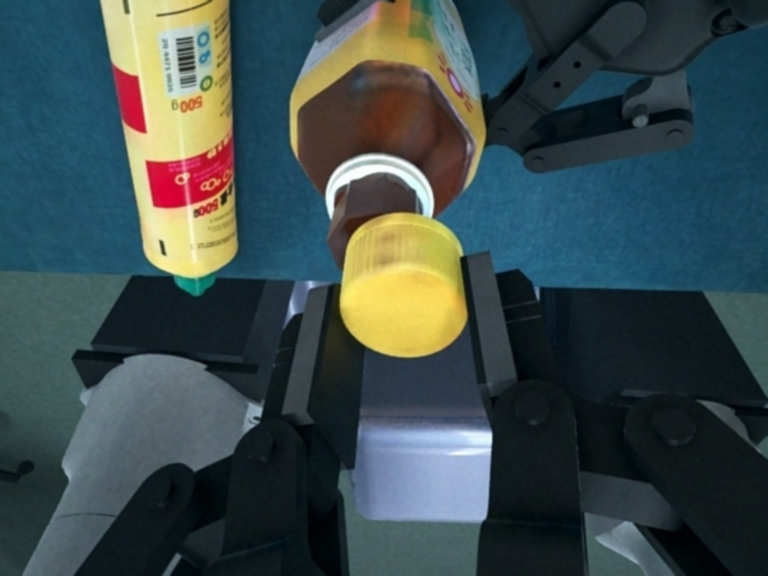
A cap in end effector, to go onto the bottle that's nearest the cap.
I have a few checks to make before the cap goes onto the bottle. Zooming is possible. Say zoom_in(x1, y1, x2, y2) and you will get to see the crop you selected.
zoom_in(280, 110, 570, 400)
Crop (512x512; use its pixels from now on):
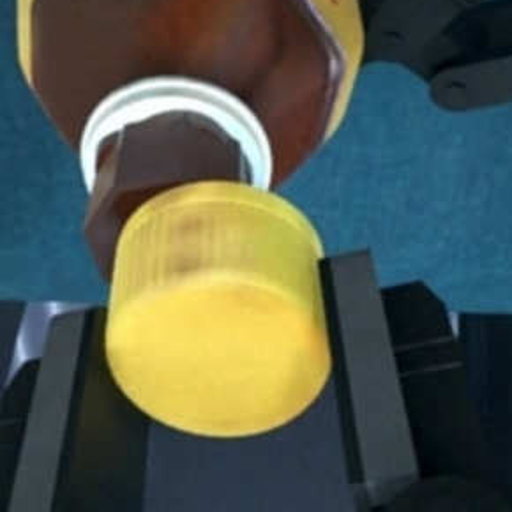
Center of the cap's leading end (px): [217, 268]
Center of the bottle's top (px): [168, 243]
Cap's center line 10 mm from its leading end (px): [216, 316]
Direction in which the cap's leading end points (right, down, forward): [0.04, -0.68, 0.74]
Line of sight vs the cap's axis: 39.7°
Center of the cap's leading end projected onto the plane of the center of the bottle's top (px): [217, 254]
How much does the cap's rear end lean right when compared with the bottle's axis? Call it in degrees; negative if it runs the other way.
0.1
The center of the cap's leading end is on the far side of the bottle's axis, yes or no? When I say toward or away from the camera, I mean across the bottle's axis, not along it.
Yes
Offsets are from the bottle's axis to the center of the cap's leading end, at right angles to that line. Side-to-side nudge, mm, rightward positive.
-7 mm
